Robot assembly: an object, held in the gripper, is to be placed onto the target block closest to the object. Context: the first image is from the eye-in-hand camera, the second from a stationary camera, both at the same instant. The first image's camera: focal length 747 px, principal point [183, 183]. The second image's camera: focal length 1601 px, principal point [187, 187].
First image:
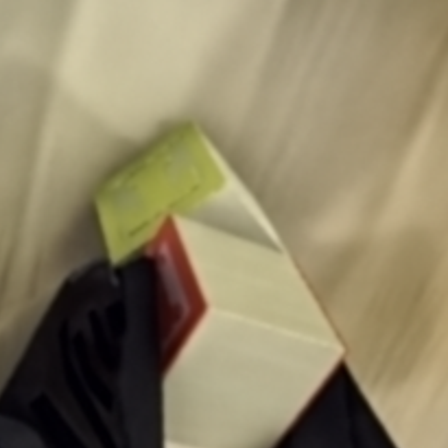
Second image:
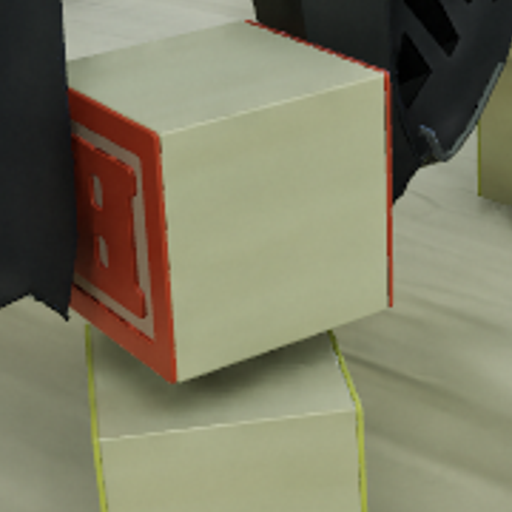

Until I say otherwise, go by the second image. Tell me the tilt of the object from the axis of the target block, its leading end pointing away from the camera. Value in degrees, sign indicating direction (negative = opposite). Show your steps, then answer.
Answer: If it were straight, the object would be seen about 64° from end-on
It's seen about 64° from end-on
Its rear end leans 64 - 64 = 0°
Answer: 0

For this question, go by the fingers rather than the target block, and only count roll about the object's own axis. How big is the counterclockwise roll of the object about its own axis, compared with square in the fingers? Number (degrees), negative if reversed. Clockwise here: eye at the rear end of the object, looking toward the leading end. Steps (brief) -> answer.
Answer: Across its leading end, its midline runs from [108, 337] to [321, 267]
Square in the fingers, that would run from [101, 330] to [330, 273]
So it's rolled about 8° counterclockwise
Answer: 8

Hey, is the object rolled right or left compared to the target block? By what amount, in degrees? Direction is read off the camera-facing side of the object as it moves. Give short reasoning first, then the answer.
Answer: Across its leading end, its midline runs from [108, 337] to [321, 267]
Matched to the target block, that would run from [93, 313] to [343, 289]
So it's rolled about 26° right
Answer: right, 26°

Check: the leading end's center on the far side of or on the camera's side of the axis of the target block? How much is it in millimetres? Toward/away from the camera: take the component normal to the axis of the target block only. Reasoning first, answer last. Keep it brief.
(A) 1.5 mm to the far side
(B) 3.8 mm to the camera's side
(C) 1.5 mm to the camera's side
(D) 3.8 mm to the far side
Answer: The second image: leading end at [218, 301], target block at [214, 361]
The first image: leading end at [198, 290], target block at [208, 266]
Let g be the gap along the axis, d the offset away from the second image's camera, and s the offset to the right in the second image
s ≈ 1.2 mm
In the second image it looks 7.1 mm out along the axis: 0.88 g + 0.48 d = 7.1
In the first image it looks -3.9 mm across the axis (right is positive): -0.98 d - 0.18 s = -3.9
Solving: g = 6.0 mm, d = 3.8 mm
Answer: D

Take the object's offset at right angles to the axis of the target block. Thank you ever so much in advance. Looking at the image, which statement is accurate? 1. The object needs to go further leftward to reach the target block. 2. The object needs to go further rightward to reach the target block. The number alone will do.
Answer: 1

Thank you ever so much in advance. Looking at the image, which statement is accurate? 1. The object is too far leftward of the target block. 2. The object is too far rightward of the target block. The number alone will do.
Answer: 2

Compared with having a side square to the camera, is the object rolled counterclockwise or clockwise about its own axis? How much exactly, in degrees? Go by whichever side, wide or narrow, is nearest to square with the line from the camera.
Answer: counterclockwise, 31°

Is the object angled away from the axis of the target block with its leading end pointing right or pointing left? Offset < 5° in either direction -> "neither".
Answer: neither

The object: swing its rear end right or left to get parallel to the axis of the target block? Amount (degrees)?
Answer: left, 1°
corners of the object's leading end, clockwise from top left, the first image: [168, 211], [292, 256], [223, 357], [101, 324]
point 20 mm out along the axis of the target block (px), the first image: [236, 329]
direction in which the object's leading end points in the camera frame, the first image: [-0.22, -0.49, 0.84]
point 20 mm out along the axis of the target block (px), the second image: [200, 206]
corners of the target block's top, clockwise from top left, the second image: [82, 321], [319, 293], [364, 407], [90, 440]
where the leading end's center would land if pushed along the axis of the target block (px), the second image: [222, 345]
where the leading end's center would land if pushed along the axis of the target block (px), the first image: [190, 272]

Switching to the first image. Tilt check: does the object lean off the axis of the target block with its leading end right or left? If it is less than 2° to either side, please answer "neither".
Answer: neither
